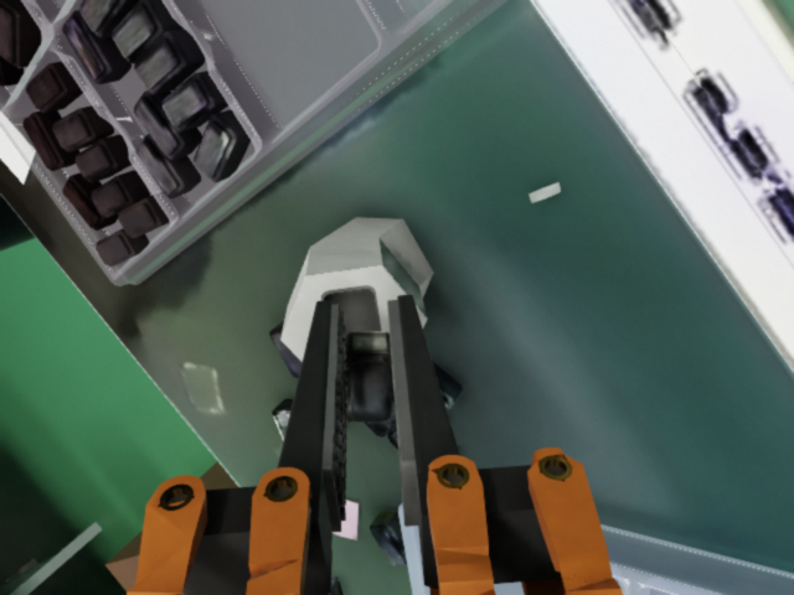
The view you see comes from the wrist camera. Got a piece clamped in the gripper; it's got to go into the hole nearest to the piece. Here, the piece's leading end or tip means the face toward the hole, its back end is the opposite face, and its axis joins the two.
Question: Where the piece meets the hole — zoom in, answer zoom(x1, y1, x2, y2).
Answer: zoom(270, 240, 460, 430)
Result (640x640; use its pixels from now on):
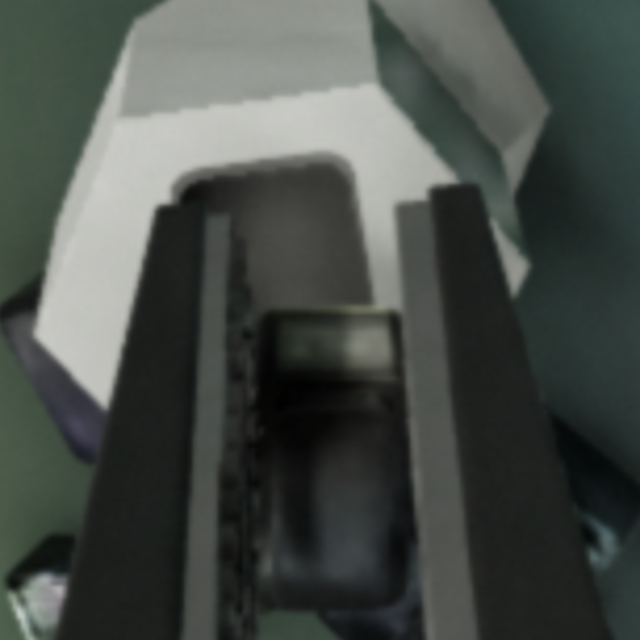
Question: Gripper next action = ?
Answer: Tilt the piece's back end 7 degrees toward the camera, pivoting on its leading end. Roll it 9 degrees counterclockwise, as seen from its back end. Move the piece 4.1 mm left and 4.0 mm toward the camera. Then guide it straight in.
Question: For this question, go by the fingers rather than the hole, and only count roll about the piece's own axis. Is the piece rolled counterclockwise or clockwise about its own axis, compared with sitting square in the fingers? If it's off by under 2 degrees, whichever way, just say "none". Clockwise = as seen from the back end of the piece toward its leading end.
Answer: Clockwise
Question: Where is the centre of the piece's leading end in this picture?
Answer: [329, 422]
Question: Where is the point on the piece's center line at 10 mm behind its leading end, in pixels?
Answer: [331, 490]
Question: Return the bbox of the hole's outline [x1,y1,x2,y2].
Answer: [174, 159, 384, 439]
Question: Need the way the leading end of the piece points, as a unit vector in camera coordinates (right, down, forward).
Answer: [-0.06, -0.52, 0.85]
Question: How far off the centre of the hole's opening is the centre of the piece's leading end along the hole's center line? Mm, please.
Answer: 16.8 mm
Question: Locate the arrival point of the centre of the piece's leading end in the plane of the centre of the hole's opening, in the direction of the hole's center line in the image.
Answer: [324, 336]
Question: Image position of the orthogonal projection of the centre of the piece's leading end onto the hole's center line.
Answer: [284, 387]
